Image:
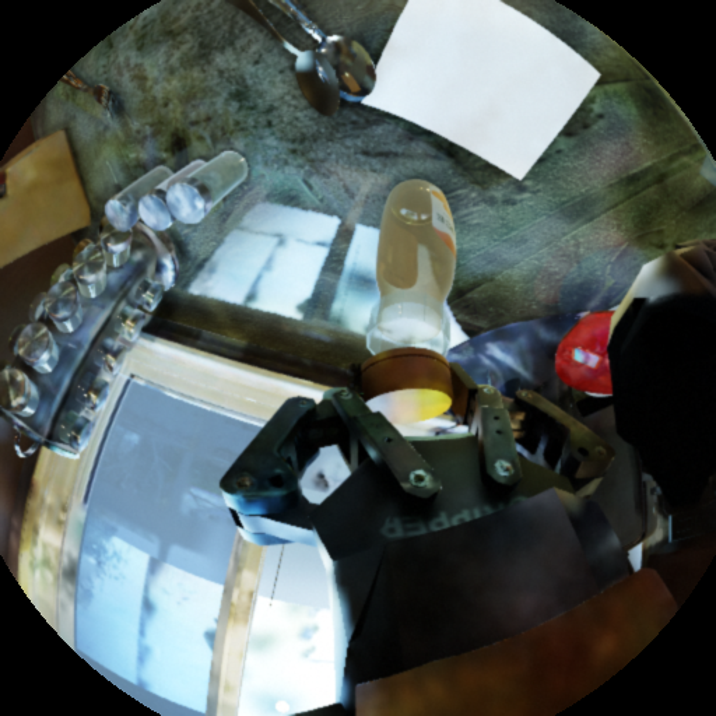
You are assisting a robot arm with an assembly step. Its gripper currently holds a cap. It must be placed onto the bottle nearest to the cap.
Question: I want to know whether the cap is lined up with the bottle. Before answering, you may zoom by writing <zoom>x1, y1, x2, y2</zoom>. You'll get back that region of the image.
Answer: <zoom>310, 270, 480, 440</zoom>
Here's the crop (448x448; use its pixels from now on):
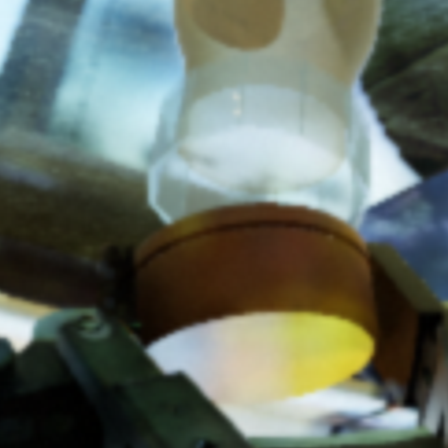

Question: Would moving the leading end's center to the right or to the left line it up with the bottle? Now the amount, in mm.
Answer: right, 1 mm

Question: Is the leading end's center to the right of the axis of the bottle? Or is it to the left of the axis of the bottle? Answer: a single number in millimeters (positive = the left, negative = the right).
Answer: 1

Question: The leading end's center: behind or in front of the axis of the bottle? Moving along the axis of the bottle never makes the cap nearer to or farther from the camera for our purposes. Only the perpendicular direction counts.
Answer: behind

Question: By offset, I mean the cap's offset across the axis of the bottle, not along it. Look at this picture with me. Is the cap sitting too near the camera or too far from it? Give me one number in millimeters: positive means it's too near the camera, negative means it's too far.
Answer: -16 mm

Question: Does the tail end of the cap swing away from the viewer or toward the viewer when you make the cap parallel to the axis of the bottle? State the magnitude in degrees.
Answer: away, 1°

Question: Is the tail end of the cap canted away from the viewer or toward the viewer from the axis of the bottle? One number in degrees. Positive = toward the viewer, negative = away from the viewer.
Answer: 1

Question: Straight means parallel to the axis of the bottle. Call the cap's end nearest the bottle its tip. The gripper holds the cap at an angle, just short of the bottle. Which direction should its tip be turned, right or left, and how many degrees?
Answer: Right, 10 degrees

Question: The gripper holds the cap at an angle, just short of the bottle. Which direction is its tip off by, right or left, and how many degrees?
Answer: Left, 10 degrees
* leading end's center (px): (247, 268)
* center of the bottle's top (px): (257, 200)
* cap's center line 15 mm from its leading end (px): (253, 328)
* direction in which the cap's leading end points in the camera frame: [0.00, -0.83, 0.56]
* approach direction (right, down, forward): [0.17, -0.83, 0.53]
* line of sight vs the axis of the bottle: 54°
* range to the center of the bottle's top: 15.8 cm
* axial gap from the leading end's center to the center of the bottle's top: 8 mm
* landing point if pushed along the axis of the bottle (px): (250, 239)
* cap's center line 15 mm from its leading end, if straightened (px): (241, 328)
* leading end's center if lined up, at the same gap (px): (255, 230)
